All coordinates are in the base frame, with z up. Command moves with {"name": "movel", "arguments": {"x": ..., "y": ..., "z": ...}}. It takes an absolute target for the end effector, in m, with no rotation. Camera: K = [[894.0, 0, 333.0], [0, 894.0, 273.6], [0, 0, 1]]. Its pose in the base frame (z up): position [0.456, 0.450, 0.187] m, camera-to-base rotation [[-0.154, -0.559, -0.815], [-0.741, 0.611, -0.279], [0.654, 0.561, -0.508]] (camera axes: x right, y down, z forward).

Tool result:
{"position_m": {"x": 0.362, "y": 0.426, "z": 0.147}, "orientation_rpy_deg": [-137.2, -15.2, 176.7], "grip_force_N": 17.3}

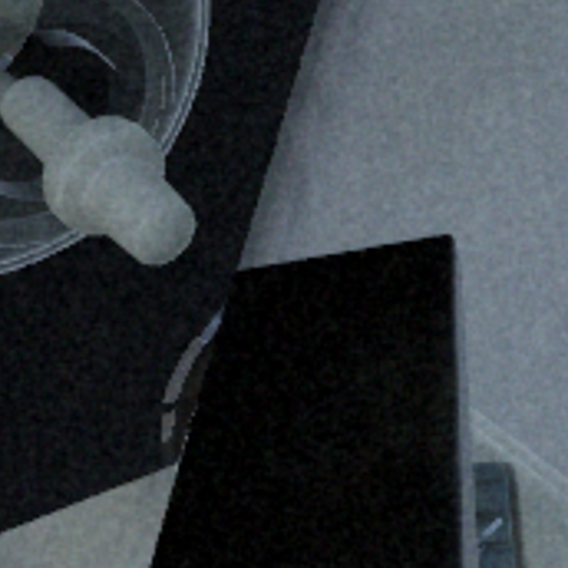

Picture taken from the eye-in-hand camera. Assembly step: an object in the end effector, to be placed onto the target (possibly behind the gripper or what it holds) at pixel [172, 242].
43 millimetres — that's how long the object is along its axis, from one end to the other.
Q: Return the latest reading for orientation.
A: [-137.2, -15.2, 176.7]
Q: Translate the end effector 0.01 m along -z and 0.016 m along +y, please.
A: {"name": "movel", "arguments": {"x": 0.362, "y": 0.442, "z": 0.137}}
